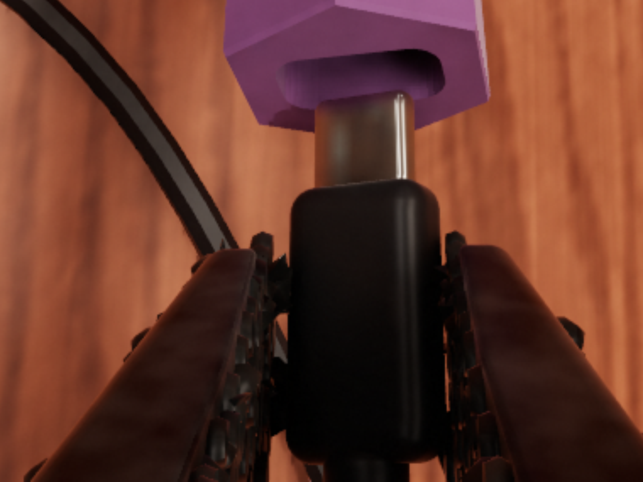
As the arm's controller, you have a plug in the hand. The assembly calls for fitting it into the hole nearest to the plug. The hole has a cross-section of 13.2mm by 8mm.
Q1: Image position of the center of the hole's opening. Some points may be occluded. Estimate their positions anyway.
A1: (361, 80)
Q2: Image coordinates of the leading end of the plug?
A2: (363, 96)
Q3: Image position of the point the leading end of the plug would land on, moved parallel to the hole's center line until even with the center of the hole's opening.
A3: (363, 79)
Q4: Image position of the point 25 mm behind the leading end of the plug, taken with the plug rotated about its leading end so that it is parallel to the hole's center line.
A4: (370, 434)
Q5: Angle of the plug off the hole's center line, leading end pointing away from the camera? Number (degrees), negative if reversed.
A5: -13
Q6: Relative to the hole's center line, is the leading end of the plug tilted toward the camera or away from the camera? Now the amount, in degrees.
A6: Toward, 13°
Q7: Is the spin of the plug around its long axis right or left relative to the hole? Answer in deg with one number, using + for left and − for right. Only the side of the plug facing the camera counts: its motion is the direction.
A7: 16
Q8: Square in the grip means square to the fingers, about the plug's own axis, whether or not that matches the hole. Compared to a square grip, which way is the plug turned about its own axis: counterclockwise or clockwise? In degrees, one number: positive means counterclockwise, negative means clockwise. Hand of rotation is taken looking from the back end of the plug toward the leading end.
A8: 25
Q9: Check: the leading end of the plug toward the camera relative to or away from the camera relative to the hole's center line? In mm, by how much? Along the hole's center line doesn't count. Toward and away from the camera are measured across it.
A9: 0 mm
